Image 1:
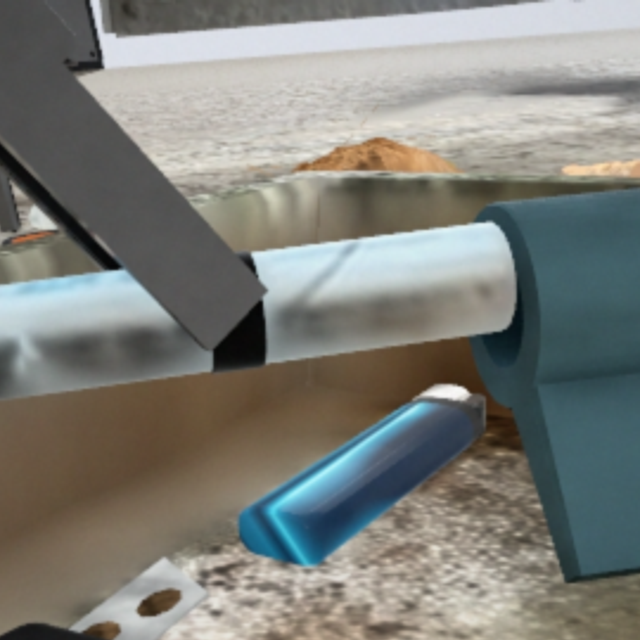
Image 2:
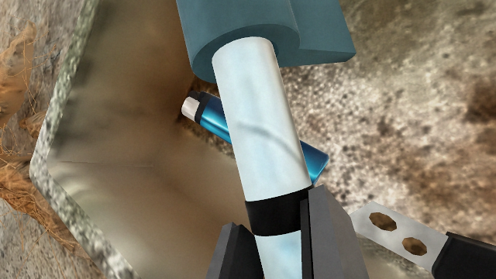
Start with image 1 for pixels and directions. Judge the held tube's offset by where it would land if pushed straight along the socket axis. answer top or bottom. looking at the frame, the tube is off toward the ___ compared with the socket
top
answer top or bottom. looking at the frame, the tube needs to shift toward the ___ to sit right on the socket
bottom
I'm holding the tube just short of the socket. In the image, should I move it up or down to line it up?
down
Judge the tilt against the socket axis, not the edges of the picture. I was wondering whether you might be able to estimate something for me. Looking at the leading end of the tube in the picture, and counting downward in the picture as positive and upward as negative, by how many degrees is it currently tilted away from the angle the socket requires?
-2°
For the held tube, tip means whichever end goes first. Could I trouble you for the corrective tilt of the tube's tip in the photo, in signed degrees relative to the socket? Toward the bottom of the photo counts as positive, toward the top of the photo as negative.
+2°
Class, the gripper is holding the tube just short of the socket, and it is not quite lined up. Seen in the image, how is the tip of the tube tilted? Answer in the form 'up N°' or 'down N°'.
up 2°
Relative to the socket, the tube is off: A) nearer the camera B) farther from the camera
A
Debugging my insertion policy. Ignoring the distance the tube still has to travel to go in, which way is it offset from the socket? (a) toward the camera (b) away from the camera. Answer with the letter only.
a
